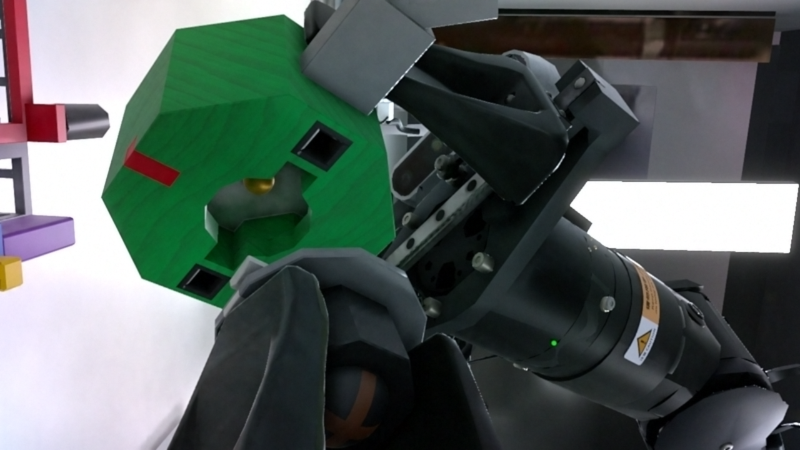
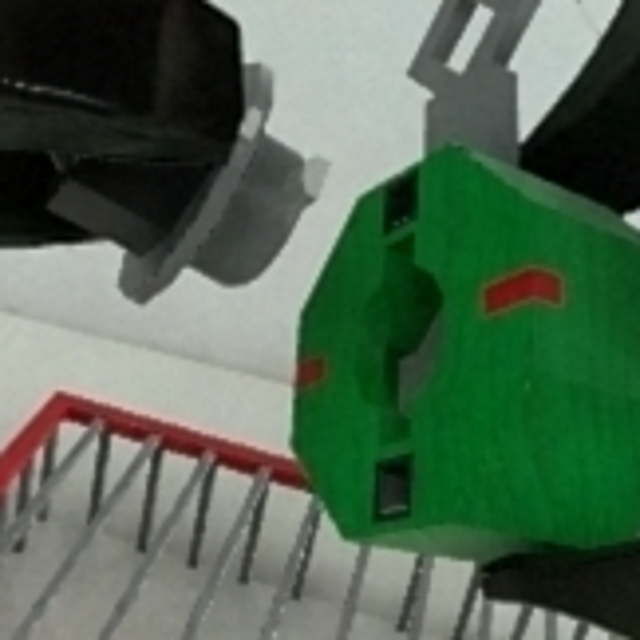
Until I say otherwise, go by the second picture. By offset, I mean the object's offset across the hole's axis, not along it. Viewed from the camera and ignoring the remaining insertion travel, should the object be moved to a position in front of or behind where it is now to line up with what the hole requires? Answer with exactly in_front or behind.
behind
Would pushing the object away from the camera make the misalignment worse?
No
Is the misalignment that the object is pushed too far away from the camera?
No
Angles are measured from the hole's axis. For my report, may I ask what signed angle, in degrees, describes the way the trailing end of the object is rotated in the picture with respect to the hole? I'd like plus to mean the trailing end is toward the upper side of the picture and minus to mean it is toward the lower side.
+11°
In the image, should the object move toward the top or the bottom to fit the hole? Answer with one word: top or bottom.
bottom
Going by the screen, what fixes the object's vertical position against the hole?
Bring it lower
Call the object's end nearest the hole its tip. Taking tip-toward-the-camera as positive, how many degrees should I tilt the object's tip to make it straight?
-9 degrees
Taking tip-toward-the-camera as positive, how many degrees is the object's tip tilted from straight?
9 degrees
